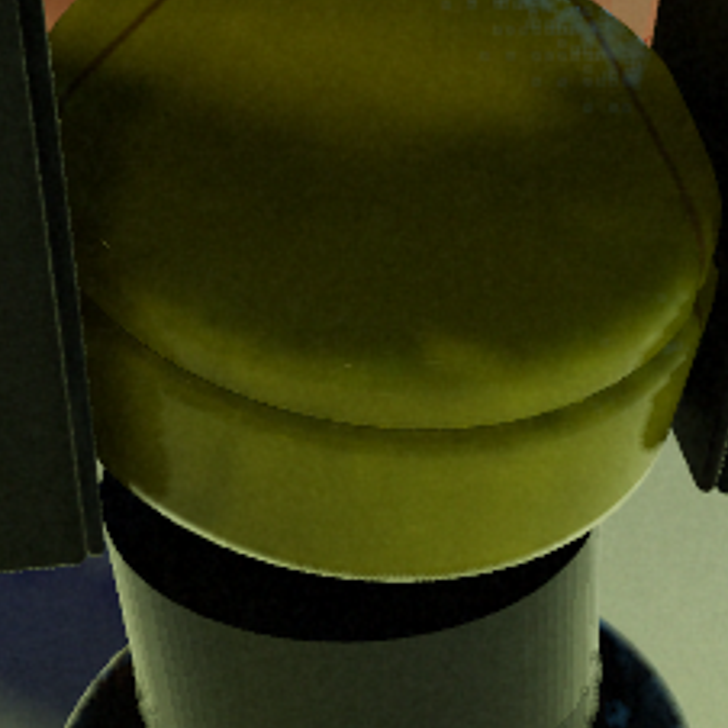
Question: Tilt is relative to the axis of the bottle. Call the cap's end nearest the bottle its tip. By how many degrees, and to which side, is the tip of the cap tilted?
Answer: 7° to the left
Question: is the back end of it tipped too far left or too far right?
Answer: right
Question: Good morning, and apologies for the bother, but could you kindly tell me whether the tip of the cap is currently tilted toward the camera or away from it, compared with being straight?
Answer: Away
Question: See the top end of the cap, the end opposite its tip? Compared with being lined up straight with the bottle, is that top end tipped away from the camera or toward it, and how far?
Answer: Toward the camera, 11 degrees.
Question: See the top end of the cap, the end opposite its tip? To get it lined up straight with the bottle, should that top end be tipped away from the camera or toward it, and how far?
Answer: Away from the camera, 11 degrees.
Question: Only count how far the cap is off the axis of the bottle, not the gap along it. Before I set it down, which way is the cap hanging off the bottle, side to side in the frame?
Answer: Right
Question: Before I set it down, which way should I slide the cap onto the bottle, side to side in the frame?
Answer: Left
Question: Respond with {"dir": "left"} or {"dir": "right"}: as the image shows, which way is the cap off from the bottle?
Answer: {"dir": "right"}
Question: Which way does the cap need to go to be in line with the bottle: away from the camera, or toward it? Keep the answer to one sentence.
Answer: It needs to go toward the camera.
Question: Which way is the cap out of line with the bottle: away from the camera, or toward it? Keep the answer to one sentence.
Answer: It is out of line away from the camera.
